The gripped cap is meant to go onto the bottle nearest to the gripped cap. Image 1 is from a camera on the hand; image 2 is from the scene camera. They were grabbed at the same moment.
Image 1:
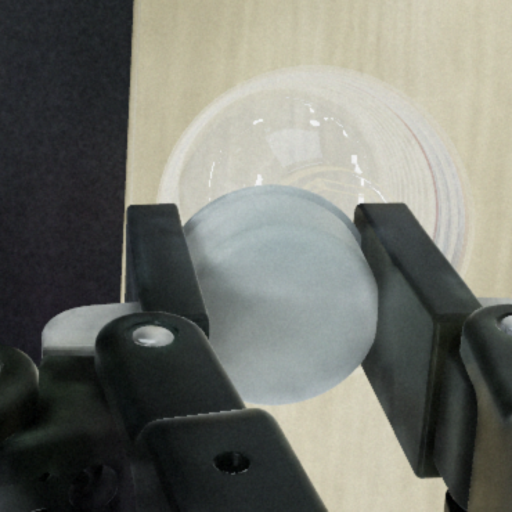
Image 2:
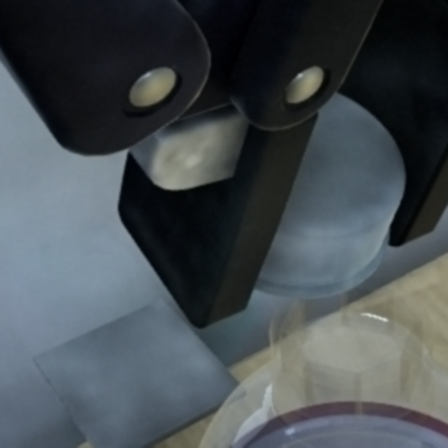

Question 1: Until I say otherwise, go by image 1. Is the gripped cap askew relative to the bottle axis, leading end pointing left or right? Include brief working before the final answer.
Leading end at (264,279)
10 mm back along its center line: (277,313)
If it were straight, that would be at (267,289)
The difference has a component of 10.1 px right
At about 7.63 px/mm, that's 10.1 / 7.63 = 1.3 mm
Its tail end leans asin(1.3 / 10) = 7° that way, so its leading end points left
Final answer: left
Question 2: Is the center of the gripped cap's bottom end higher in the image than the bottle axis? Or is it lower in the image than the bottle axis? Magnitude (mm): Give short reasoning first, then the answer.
Leading end at (264,279), bottle at (334,247)
Gap along the axis ≈ 30.2 mm
Pushed straight on, it lands at (258,256)
Its miss has a component of 10.7 px toward the bottom of the picture
Scale that way ≈ 6.05 px/mm
Offset = 10.7 / 6.05 = 1.8 mm
Final answer: lower, 1.8 mm
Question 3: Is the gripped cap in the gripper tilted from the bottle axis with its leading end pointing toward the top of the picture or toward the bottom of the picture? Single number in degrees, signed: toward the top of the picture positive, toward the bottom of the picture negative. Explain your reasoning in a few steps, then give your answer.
Leading end at (264,279)
10 mm back along its center line: (277,313)
If it were straight, that would be at (267,289)
The difference has a component of 24.4 px toward the bottom of the picture
At about 7.5 px/mm, that's 24.4 / 7.5 = 3.3 mm
Its tail end leans asin(3.3 / 10) = 19° that way, so its leading end points toward the top of the picture
Final answer: 19
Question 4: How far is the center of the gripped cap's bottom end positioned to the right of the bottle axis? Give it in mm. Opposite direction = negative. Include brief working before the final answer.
Leading end at (264,279), bottle at (334,247)
Gap along the axis ≈ 30.2 mm
Pushed straight on, it lands at (258,256)
Its miss has a component of 75.7 px left
Scale that way ≈ 6.16 px/mm
Offset = 75.7 / 6.16 = 12.3 mm
Final answer: -12.3
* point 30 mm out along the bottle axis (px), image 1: (354,268)
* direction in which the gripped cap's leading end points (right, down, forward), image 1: [-0.02, -0.37, 0.93]
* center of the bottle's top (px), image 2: (350,326)
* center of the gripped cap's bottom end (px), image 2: (282,210)
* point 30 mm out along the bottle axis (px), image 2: (344,170)
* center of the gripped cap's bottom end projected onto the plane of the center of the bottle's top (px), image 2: (294,370)
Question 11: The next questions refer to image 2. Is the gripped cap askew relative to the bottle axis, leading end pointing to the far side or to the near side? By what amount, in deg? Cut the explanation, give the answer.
far side, 11°
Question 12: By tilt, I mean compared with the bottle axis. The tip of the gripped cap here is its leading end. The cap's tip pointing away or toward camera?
away
